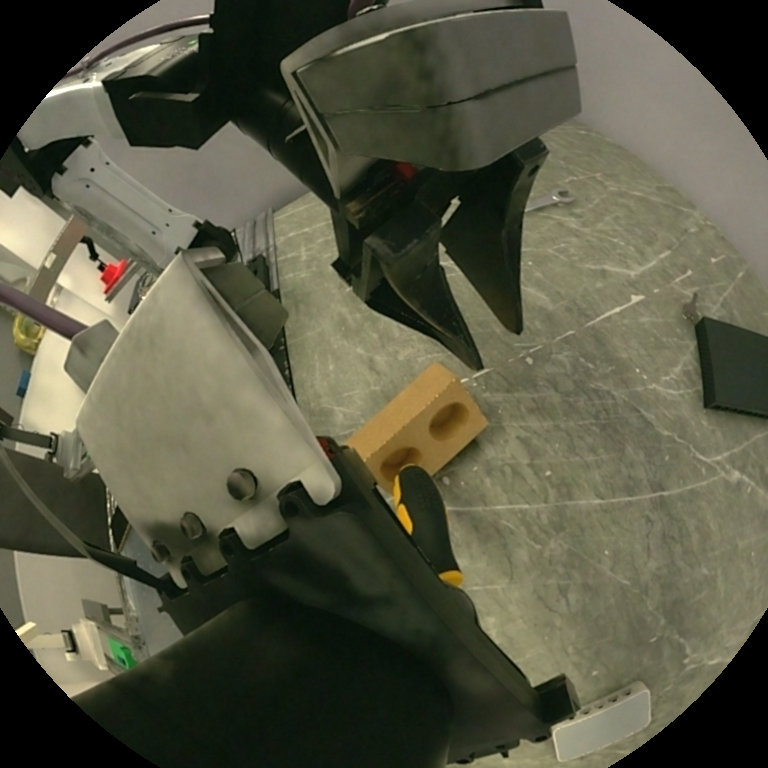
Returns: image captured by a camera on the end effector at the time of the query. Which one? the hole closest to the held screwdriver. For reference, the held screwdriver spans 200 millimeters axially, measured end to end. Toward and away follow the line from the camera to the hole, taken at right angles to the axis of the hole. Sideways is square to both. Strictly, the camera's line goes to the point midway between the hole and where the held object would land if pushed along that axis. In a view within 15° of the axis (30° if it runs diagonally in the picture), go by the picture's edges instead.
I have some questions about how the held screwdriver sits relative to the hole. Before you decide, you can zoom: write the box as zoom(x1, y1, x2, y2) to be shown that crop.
zoom(350, 400, 540, 590)
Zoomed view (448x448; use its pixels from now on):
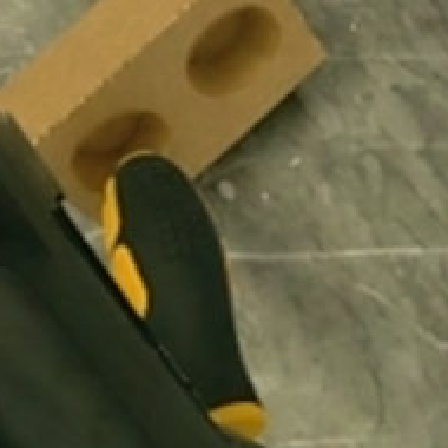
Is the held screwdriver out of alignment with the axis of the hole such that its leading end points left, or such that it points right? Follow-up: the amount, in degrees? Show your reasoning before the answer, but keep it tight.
Leading end at [139, 170]
50 mm back along its center line: [176, 282]
If it were straight, that would be at [210, 276]
The difference has a component of 31.3 px left
At about 3.66 px/mm, that's 31.3 / 3.66 = 8.6 mm
Its rear end leans asin(8.6 / 50) = 10° that way, so its leading end points right
=> Right, 10°
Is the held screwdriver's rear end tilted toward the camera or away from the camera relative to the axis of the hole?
Toward
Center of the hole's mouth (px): [121, 153]
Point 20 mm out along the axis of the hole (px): [146, 190]
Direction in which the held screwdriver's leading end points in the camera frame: [-0.14, -0.39, 0.91]
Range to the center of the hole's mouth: 24.3 cm
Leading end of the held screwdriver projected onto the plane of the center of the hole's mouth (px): [128, 152]
